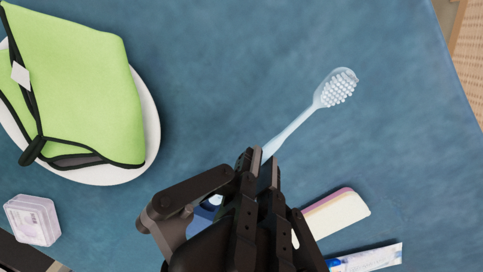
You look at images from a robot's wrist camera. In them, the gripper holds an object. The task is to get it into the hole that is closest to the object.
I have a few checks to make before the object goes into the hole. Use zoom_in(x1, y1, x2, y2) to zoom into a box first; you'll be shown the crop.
zoom_in(170, 160, 270, 260)
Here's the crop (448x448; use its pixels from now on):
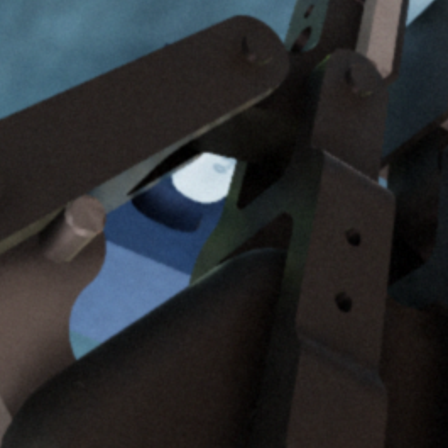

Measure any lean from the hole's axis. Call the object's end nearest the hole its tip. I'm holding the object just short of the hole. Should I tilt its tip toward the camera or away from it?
Toward the camera.

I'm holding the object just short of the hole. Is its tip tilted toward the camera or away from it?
Away from the camera.

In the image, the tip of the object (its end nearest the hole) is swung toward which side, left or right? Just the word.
left

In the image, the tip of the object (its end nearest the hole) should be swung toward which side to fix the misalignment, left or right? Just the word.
right

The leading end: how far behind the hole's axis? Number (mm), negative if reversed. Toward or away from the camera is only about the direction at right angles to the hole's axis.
-6.9

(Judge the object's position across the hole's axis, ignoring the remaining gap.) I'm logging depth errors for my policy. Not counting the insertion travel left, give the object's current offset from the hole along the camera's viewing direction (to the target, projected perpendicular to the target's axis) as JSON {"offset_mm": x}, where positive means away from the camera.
{"offset_mm": -6.9}

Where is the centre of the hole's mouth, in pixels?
[167, 206]

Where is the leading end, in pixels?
[184, 191]

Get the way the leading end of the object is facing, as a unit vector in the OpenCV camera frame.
[-0.58, 0.61, 0.54]

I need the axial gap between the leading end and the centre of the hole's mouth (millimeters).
13.8 mm

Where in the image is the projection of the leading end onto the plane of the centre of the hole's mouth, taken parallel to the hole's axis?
[164, 228]
